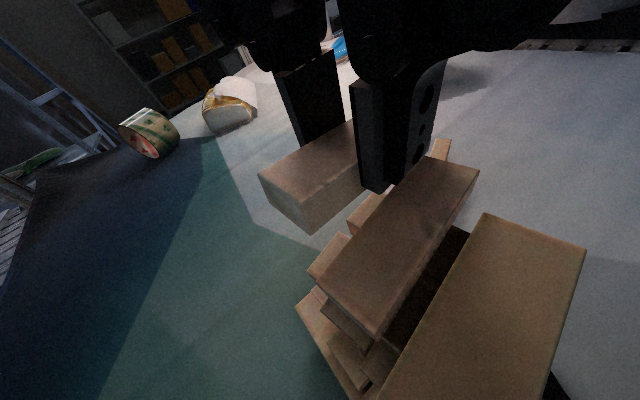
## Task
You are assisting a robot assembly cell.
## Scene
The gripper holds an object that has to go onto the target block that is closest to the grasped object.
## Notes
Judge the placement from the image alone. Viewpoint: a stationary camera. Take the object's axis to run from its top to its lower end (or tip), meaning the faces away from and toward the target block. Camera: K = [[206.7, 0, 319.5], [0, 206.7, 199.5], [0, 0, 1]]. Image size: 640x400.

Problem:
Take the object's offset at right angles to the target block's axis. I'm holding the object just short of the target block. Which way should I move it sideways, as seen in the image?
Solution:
Right.
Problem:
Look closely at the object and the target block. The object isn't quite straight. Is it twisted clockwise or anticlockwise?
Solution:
clockwise
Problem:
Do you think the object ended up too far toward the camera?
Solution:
No
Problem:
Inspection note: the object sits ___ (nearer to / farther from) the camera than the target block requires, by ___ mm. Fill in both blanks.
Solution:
Farther from, 22.4 mm
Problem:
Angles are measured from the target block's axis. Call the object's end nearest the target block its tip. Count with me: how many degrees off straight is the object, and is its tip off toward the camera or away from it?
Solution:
7 degrees, toward the camera.
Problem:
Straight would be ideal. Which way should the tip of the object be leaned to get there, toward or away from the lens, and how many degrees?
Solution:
Away from the lens, 7°
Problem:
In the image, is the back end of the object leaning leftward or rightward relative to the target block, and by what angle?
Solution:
Rightward, 7°
